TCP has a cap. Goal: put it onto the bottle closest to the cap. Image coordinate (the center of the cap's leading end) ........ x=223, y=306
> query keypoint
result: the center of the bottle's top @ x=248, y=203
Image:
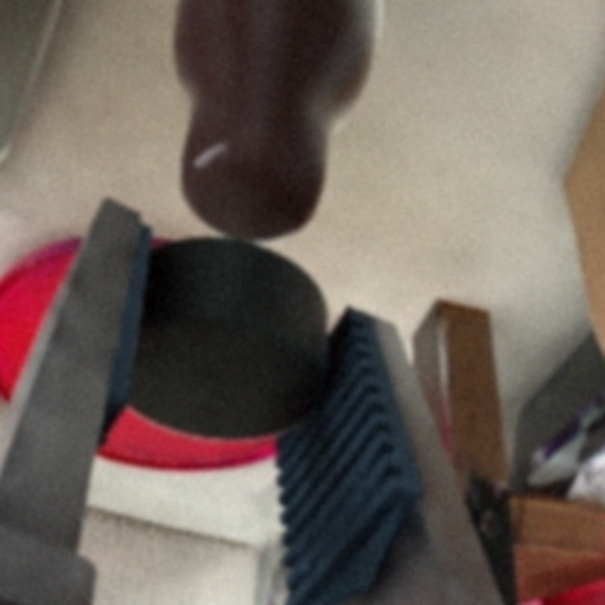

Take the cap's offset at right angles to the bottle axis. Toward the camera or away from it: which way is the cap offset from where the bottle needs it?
Toward
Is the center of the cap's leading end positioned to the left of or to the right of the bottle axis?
left
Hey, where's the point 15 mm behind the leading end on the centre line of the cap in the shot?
x=209, y=387
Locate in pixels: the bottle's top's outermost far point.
x=240, y=244
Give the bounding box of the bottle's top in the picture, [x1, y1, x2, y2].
[189, 156, 307, 245]
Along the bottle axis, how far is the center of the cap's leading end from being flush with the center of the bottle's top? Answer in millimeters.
28.3 mm
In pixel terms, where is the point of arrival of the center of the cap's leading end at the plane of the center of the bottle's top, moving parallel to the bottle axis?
x=245, y=185
